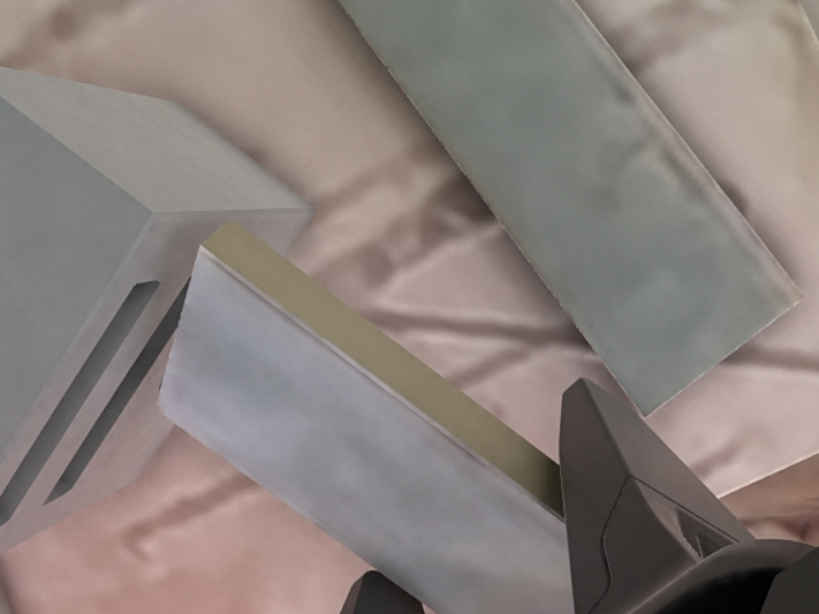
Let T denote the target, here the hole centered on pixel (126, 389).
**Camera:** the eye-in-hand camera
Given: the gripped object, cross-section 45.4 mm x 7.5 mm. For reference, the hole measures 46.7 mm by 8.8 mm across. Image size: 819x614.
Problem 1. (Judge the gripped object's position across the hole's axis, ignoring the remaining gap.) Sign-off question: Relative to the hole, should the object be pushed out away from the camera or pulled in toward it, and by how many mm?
Out away from the camera, 16 mm
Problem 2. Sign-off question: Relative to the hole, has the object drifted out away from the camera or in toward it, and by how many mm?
In toward the camera, 16 mm
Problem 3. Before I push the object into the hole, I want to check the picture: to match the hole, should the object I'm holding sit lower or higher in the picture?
lower
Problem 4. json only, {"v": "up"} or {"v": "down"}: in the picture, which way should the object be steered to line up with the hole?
{"v": "down"}
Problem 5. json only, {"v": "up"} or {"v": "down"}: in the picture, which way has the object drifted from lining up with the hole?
{"v": "up"}
